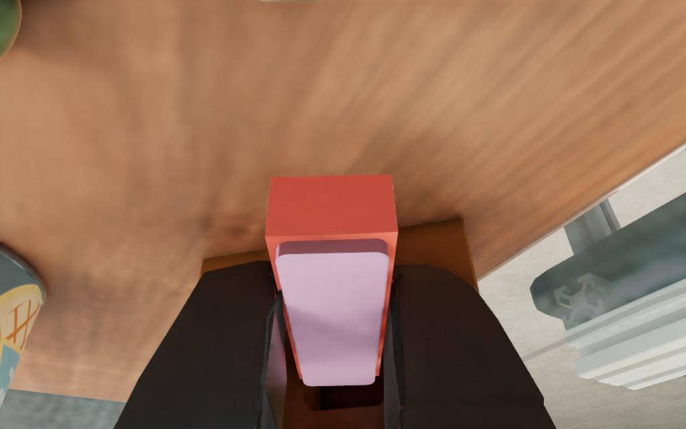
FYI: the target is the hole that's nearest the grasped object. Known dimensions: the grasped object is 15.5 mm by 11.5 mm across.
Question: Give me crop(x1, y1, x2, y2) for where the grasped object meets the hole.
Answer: crop(150, 79, 500, 429)
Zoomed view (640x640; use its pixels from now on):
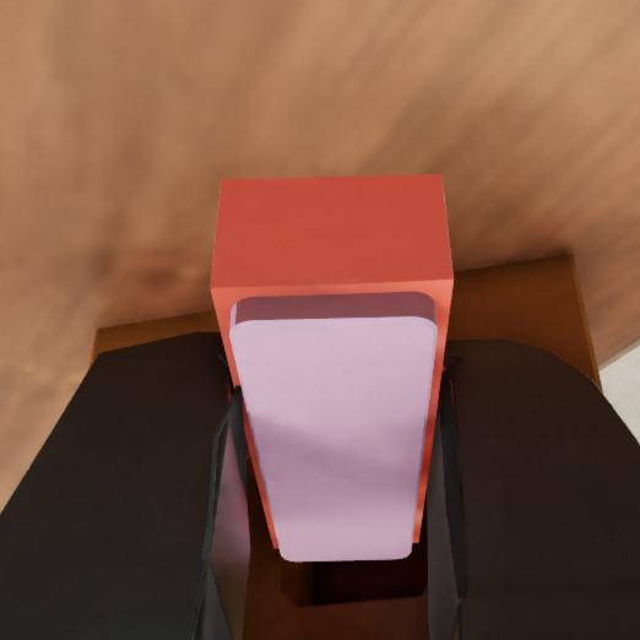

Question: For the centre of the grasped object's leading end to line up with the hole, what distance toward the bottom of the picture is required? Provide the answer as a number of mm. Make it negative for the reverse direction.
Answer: 2

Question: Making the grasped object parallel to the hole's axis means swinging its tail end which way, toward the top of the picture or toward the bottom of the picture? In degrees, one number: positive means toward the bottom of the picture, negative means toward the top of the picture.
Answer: 1

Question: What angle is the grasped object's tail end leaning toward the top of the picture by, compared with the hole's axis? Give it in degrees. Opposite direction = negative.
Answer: 1

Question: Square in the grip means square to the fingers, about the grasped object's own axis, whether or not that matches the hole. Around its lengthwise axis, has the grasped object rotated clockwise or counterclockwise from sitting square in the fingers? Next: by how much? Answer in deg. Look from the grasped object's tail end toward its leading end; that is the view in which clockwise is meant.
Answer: counterclockwise, 1°

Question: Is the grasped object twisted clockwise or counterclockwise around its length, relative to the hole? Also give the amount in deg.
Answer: 0°

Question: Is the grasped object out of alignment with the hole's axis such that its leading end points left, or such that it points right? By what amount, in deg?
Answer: left, 13°
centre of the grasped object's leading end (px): (345, 511)
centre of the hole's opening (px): (354, 541)
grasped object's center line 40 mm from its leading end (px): (335, 305)
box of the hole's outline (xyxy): [279, 476, 433, 608]
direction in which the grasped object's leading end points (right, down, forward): [0.01, 0.62, 0.79]
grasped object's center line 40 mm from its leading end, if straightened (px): (208, 322)
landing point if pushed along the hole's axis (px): (352, 521)
